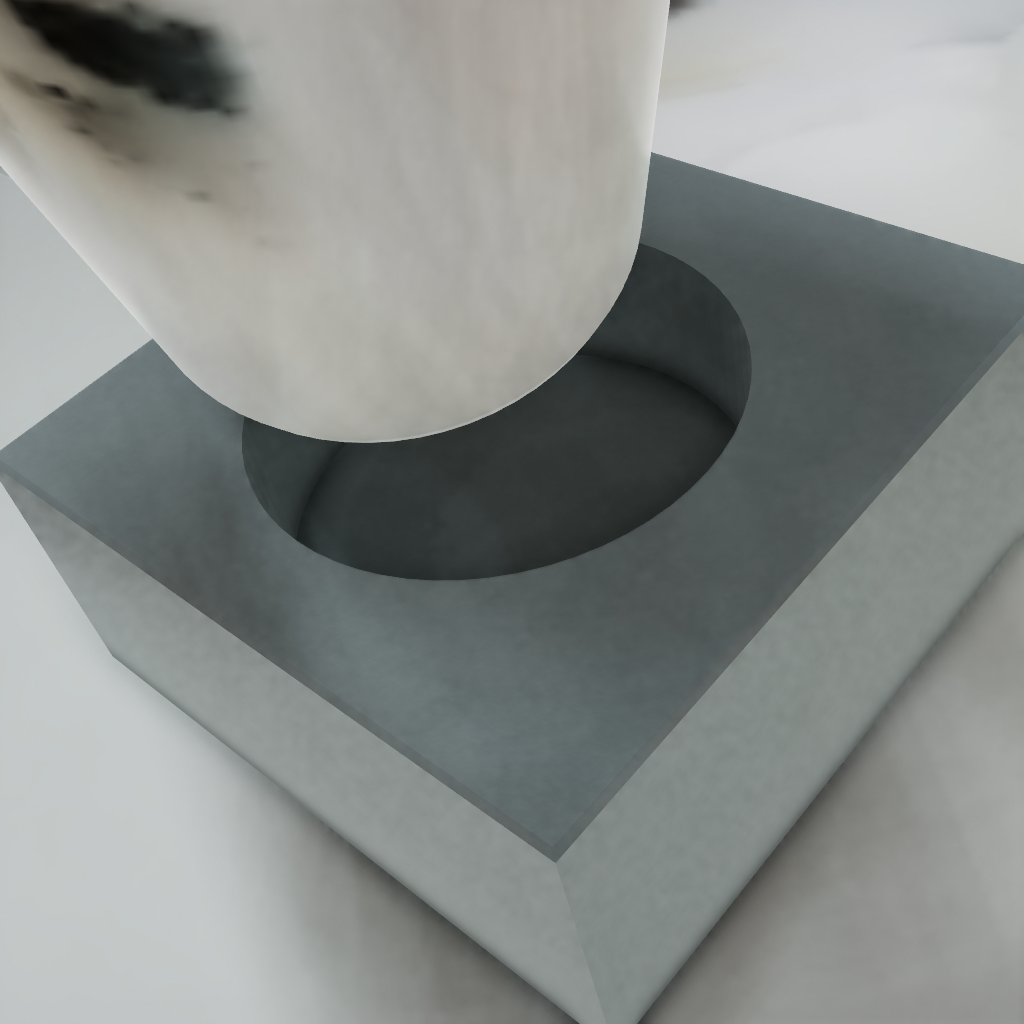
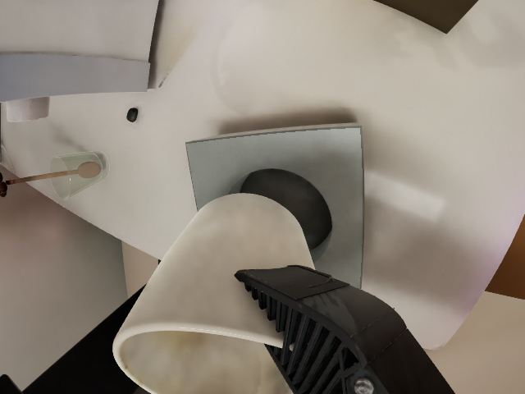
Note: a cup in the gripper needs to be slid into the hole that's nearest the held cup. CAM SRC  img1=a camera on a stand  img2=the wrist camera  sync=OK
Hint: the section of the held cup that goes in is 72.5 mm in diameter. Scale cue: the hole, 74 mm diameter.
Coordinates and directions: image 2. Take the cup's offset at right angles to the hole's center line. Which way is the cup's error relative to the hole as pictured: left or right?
Left
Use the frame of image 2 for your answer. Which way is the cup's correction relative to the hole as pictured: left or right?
Right
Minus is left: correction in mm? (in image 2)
11 mm
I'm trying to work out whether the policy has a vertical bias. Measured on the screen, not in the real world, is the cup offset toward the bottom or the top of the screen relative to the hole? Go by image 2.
Bottom
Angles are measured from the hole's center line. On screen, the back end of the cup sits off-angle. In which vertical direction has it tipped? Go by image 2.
Down
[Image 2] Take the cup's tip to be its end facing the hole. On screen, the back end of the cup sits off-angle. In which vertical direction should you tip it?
Up
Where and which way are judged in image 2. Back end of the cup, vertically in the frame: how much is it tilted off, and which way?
9°, down
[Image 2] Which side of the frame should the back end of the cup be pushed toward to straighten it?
Left
